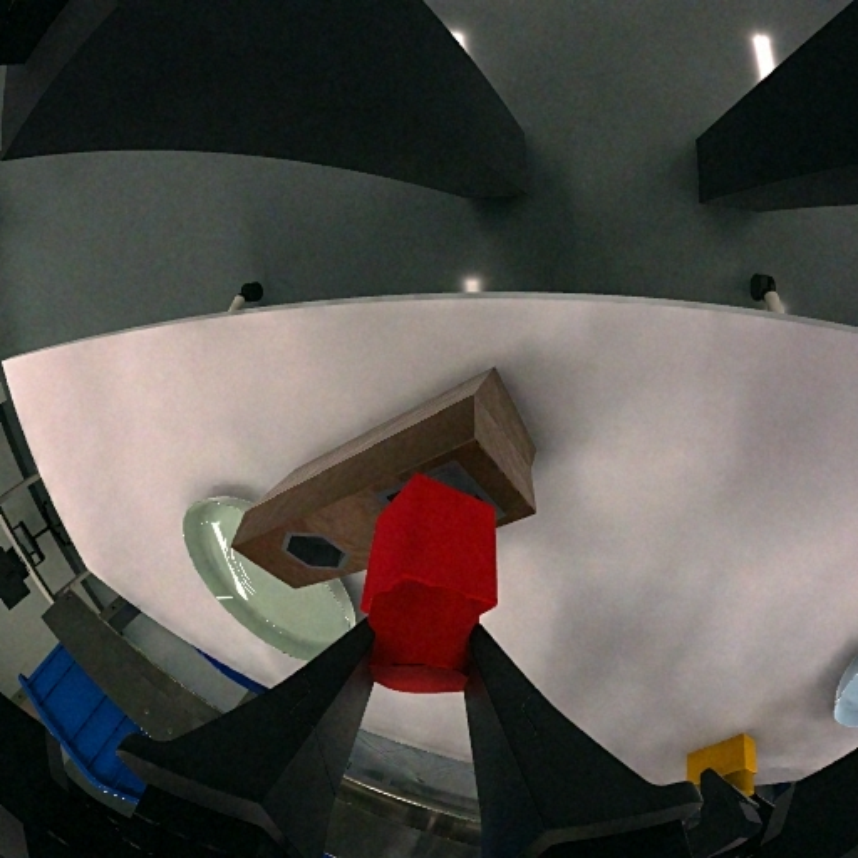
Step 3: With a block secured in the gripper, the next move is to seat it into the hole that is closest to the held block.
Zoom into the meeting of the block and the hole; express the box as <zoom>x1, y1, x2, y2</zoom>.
<zoom>250, 360, 670, 780</zoom>
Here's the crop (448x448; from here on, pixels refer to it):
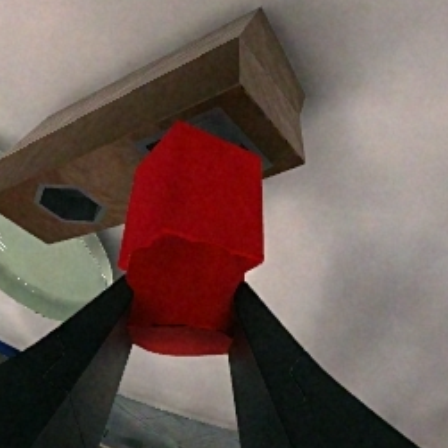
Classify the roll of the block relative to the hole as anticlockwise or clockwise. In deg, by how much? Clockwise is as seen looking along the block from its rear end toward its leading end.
Anticlockwise, 24°
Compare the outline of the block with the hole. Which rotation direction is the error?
Counterclockwise
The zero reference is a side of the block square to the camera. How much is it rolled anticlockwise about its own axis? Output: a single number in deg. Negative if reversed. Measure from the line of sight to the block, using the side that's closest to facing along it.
-28
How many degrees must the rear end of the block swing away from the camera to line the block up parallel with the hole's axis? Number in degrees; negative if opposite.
0
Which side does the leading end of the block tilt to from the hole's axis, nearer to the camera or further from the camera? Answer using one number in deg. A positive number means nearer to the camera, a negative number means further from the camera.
0
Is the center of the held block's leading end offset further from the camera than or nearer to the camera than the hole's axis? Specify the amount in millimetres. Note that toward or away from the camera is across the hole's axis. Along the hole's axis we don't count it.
Nearer, 13 mm
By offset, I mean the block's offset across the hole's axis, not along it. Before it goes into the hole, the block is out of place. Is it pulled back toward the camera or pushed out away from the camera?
Pulled back
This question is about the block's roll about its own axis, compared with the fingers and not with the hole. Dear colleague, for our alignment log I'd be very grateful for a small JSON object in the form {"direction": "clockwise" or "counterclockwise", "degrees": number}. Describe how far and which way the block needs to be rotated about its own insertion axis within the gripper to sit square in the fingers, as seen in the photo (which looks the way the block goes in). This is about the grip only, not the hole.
{"direction": "counterclockwise", "degrees": 29}
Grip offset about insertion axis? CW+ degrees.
+29°
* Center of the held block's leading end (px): (196,164)
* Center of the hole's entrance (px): (204,156)
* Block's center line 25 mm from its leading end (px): (190,231)
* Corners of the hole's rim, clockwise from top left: (144,146), (216,115), (262,165), (194,189)
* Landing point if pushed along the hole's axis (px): (199,132)
